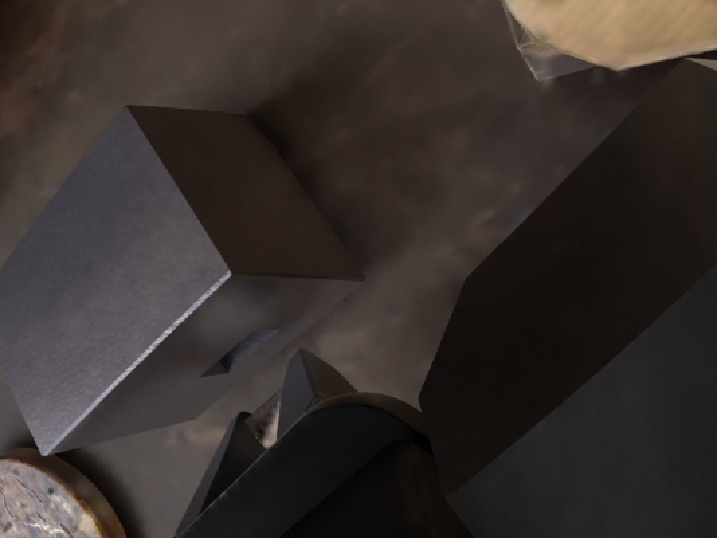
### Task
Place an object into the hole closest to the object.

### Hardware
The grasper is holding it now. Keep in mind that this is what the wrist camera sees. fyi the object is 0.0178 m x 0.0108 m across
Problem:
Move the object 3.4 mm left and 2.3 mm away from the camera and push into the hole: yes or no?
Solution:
No. Swing the object's tail end 8 degrees left and 3 degrees toward the camera, pivoting on its leading end. Turn it 10 degrees counterclockwise, as seen from its tail end. Then make that move, and push it straight in.
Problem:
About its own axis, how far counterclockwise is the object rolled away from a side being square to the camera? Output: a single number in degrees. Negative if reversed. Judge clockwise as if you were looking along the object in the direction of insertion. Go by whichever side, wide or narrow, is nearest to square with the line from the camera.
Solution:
20
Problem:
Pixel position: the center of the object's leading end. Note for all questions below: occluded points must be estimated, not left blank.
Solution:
(280, 393)
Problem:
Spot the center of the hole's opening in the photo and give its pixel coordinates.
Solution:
(238, 353)
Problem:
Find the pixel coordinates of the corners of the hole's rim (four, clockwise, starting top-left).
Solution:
(198, 377), (251, 331), (279, 329), (227, 373)
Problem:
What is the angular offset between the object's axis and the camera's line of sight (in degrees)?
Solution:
82 degrees
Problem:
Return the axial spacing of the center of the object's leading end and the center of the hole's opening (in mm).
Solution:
13.5 mm
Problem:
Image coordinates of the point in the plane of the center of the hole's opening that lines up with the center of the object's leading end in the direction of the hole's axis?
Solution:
(250, 343)
